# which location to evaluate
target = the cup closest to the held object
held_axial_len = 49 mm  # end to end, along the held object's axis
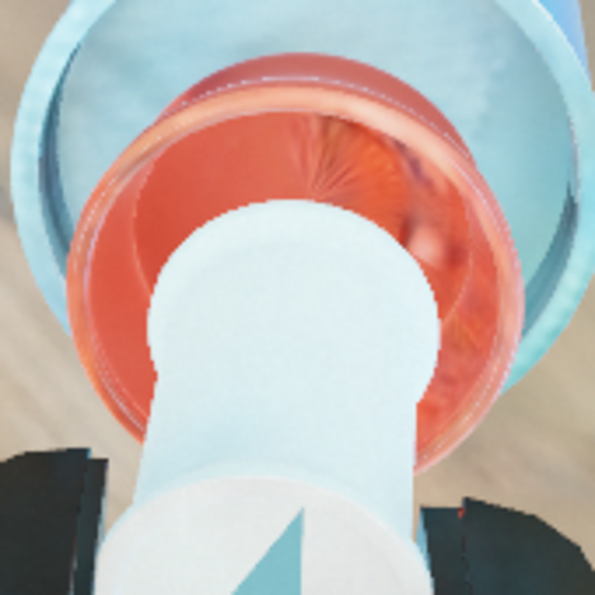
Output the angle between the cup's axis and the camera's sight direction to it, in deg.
26°
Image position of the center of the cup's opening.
(292, 306)
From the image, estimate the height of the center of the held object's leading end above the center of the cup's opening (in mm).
4.9 mm
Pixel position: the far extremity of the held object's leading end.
(276, 446)
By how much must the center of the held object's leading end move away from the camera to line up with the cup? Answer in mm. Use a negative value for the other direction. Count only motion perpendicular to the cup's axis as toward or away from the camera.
+0.2
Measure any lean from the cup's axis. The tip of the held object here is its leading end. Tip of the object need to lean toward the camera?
No
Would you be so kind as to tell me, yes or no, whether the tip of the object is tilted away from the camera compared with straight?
No
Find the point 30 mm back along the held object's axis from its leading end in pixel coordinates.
(274, 494)
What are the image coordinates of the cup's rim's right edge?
(499, 337)
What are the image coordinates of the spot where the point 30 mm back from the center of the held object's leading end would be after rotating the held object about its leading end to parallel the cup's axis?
(272, 474)
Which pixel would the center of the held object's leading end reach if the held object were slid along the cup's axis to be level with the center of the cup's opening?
(296, 305)
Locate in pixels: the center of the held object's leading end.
(293, 326)
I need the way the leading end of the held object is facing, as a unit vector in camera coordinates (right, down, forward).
[0.08, -0.43, 0.90]
